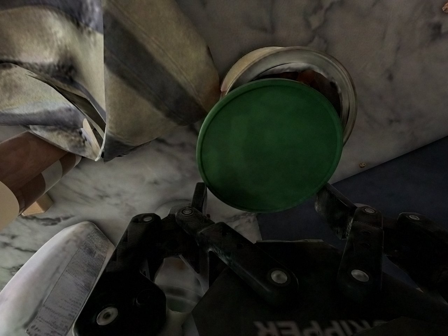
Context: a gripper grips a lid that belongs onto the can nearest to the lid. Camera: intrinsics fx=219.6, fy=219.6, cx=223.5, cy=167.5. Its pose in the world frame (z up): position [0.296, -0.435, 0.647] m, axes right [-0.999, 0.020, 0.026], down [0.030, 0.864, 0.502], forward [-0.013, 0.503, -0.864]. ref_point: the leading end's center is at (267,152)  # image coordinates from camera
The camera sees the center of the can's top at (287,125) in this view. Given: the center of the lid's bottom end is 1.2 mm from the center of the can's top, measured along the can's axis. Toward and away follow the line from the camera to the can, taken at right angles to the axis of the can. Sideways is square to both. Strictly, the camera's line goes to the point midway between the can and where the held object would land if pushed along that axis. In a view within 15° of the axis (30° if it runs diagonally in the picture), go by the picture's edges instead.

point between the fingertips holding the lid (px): (259,188)
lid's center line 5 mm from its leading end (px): (268,156)
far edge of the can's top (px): (313,173)
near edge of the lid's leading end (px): (228,92)
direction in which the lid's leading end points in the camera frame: [-0.02, -0.49, 0.87]
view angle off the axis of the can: 26 degrees
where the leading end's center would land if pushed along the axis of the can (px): (266,151)

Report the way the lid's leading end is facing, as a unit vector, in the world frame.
[-0.01, 0.01, -1.00]

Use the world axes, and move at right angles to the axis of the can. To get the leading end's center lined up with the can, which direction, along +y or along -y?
-y

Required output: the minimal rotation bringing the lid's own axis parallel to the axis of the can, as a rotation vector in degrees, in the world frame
[-1, 0, 0]

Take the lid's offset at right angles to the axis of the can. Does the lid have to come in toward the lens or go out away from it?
in

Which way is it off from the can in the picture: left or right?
Left
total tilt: 1 degree
